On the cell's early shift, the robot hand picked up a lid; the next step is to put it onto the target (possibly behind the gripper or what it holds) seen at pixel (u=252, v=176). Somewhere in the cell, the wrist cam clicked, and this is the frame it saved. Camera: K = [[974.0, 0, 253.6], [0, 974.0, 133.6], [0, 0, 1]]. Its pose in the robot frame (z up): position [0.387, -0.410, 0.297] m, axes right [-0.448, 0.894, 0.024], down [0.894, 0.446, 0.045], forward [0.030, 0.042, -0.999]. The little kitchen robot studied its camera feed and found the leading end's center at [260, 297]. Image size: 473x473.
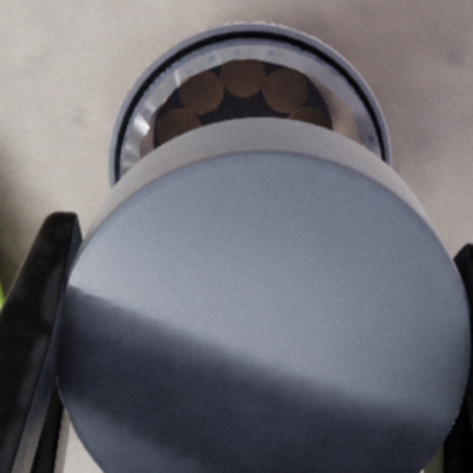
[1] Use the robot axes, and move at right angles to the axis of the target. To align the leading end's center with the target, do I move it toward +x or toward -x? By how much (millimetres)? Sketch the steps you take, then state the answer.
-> Move to the right ≈ -0.5 mm, along [-0.45, 0.89, 0.00]
Move toward the bottom of the picture ≈ -14.3 mm, along [0.89, 0.45, 0.00]
x: -0.5 × -0.45 + -14.3 × 0.89 = -12.5 mm
Answer: -x, 12.5 mm
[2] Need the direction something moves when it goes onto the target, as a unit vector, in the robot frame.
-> [0.00, 0.00, -1.00]
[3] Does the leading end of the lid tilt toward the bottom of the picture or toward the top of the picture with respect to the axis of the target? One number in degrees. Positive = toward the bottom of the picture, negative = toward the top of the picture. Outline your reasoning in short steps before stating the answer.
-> Leading end at [260, 297]
10 mm back along its center line: [262, 328]
If it were straight, that would be at [263, 315]
The difference has a component of 13.7 px toward the bottom of the picture
At about 8.05 px/mm, that's 13.7 / 8.05 = 1.7 mm
Its tail end leans asin(1.7 / 10) = 10° that way, so its leading end points toward the top of the picture
Answer: -10
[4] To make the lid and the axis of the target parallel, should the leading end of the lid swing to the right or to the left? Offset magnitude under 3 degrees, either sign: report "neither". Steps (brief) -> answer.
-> Leading end at [260, 297]
10 mm back along its center line: [262, 328]
If it were straight, that would be at [263, 315]
The difference has a component of 1.1 px to the left
At about 8.12 px/mm, that's 1.1 / 8.12 = 0.1 mm
Its tail end leans asin(0.1 / 10) = 1° that way, so its leading end points to the right
Answer: neither
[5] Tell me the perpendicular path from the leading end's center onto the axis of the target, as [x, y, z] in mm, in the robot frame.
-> [-12.6, -6.9, 0.0]
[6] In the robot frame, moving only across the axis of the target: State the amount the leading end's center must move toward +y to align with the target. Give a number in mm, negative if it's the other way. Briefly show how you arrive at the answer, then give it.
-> Move to the right ≈ -0.5 mm, along [-0.45, 0.89, 0.00]
Move toward the bottom of the picture ≈ -14.3 mm, along [0.89, 0.45, 0.00]
y: -0.5 × 0.89 + -14.3 × 0.45 = -6.9 mm
Answer: -6.9
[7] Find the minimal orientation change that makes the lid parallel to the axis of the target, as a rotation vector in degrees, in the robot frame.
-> [4, -9, 0]
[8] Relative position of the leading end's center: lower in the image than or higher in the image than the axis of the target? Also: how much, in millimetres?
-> lower, 14.3 mm
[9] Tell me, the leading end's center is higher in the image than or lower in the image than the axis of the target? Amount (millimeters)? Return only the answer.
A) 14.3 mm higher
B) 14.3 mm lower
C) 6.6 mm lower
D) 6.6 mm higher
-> B
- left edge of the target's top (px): [120, 176]
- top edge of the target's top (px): [252, 43]
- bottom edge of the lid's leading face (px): [260, 463]
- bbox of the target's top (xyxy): [120, 45, 384, 306]
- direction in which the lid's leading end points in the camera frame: [-0.01, -0.22, 0.98]
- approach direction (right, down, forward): [-0.02, -0.05, 1.00]
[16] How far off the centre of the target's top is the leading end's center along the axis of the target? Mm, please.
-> Hard to tell from nearly end-on: roughly 14 to 30 mm. A look from the side would settle it.
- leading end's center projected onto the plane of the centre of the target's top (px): [256, 267]
